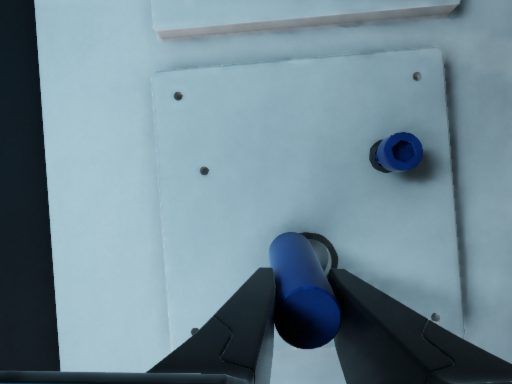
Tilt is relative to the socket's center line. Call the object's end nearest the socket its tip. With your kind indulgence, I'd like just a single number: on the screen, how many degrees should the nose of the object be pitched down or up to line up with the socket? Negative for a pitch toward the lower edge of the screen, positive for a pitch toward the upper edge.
-8.9°
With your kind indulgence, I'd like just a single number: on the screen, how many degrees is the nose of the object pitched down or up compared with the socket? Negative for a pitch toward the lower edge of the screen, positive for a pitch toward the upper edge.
+8.9°
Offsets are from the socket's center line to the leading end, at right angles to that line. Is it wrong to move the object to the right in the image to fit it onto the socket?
No
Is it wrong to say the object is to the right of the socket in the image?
Yes
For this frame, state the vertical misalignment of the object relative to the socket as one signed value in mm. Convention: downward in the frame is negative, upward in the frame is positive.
+4 mm
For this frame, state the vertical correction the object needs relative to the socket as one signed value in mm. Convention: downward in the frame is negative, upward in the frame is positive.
-4 mm
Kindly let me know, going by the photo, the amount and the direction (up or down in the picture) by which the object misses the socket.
Up, 4 mm
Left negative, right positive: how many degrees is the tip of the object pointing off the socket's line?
-1.5°
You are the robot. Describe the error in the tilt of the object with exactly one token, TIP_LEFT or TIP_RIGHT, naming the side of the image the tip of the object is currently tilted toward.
TIP_LEFT
